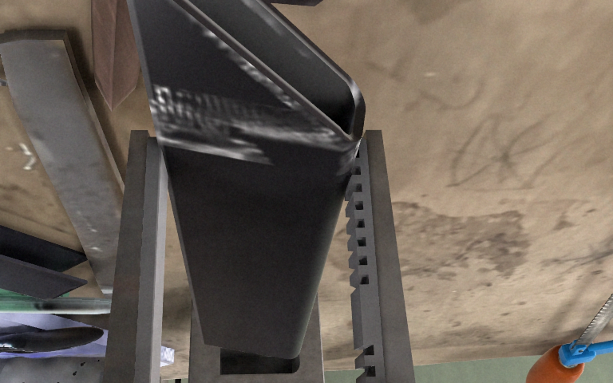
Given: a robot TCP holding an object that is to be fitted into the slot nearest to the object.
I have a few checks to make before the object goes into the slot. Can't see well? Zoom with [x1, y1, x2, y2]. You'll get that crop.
[60, 53, 390, 383]
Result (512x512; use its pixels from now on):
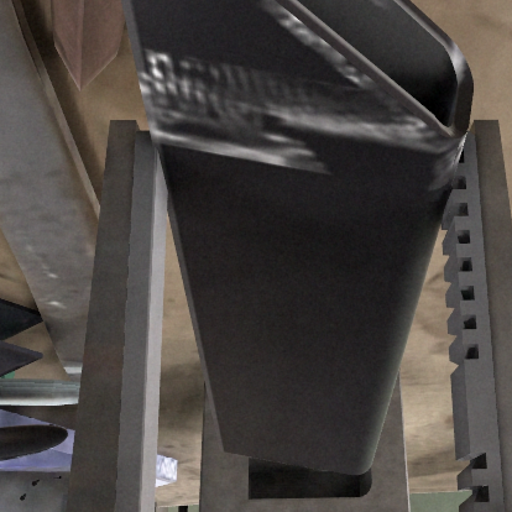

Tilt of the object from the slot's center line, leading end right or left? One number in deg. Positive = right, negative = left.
4.1

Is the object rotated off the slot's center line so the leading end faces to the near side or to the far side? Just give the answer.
far side

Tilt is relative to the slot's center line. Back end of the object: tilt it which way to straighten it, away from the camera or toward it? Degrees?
Away from the camera, 1.7°

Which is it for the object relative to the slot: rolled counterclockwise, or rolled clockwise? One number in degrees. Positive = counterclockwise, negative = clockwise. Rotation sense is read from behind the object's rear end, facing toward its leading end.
-12.2

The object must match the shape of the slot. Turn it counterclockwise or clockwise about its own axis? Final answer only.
counterclockwise

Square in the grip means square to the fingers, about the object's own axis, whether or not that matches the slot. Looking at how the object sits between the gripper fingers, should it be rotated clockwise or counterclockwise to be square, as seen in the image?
Counterclockwise

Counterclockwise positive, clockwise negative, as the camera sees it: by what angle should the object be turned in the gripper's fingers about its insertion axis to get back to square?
11.9°

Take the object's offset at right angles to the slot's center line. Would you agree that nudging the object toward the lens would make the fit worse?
Yes

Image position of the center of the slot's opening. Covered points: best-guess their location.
(310, 473)

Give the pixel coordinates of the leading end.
(300, 437)

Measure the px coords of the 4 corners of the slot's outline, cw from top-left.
(248, 450), (370, 449), (372, 497), (248, 499)

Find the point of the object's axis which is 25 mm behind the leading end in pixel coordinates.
(302, 407)

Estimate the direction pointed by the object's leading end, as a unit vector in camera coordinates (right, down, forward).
[-0.09, 0.51, 0.86]

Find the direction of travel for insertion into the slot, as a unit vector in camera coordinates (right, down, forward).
[-0.16, 0.51, 0.84]

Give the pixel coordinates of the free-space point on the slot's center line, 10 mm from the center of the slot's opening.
(313, 465)

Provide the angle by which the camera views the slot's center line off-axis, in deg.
16.2

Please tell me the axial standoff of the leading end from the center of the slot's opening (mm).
70.9

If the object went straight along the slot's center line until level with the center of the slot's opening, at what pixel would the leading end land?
(282, 500)

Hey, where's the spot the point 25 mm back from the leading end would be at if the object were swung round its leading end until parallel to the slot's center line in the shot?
(309, 407)

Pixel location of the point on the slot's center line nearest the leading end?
(334, 406)

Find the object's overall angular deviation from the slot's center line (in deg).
4.4
